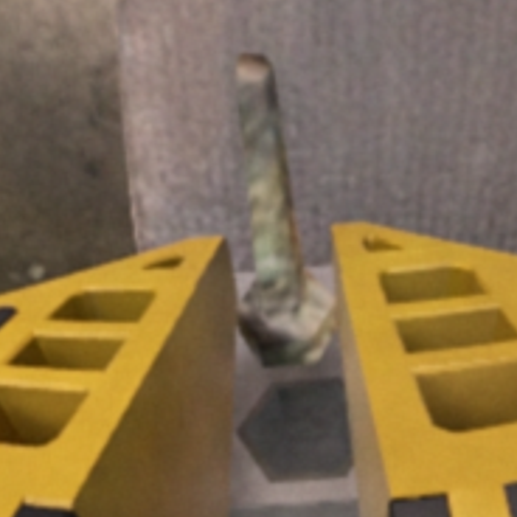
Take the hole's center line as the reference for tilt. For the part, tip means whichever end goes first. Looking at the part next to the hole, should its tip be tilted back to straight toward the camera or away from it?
Its tip should be tilted back toward the camera.
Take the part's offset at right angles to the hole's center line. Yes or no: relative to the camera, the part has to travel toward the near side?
Yes
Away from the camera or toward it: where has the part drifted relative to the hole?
Away from it
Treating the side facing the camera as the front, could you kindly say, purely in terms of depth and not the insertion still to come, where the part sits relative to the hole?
Behind it
